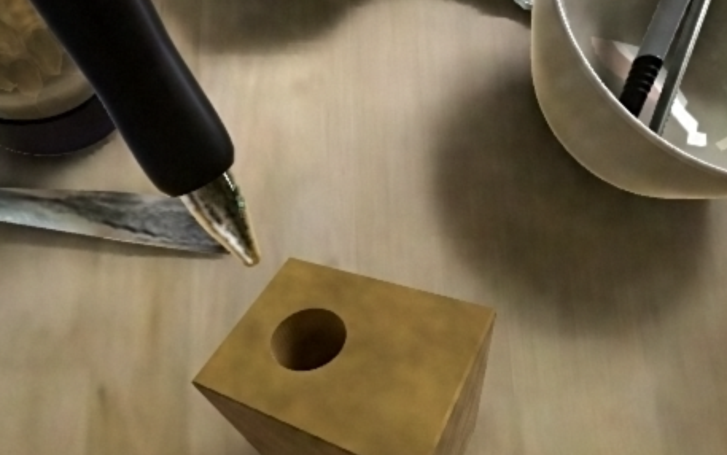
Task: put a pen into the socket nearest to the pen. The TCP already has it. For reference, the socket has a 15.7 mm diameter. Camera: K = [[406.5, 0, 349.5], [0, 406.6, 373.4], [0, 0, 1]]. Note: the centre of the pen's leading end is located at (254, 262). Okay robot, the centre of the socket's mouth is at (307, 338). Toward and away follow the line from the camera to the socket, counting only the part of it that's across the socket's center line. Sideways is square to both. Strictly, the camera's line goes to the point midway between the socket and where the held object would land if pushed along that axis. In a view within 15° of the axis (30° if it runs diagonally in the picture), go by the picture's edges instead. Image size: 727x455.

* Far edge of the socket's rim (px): (295, 312)
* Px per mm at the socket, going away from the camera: 3.8
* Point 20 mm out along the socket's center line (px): (275, 262)
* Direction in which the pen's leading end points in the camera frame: [0.35, 0.65, 0.67]
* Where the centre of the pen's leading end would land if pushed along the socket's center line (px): (292, 340)
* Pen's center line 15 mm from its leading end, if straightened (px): (211, 174)
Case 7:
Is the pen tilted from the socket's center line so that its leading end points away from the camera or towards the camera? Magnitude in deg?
14° towards
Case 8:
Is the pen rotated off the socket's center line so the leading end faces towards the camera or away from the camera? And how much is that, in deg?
14° towards
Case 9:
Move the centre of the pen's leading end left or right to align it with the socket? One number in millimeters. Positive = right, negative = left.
3.0
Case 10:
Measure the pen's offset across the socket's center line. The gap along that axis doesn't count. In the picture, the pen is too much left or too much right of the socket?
Too much left
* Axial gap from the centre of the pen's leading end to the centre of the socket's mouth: 20.7 mm
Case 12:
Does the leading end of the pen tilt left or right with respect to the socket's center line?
Right
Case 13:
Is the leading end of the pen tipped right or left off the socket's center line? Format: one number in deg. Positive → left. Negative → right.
-6
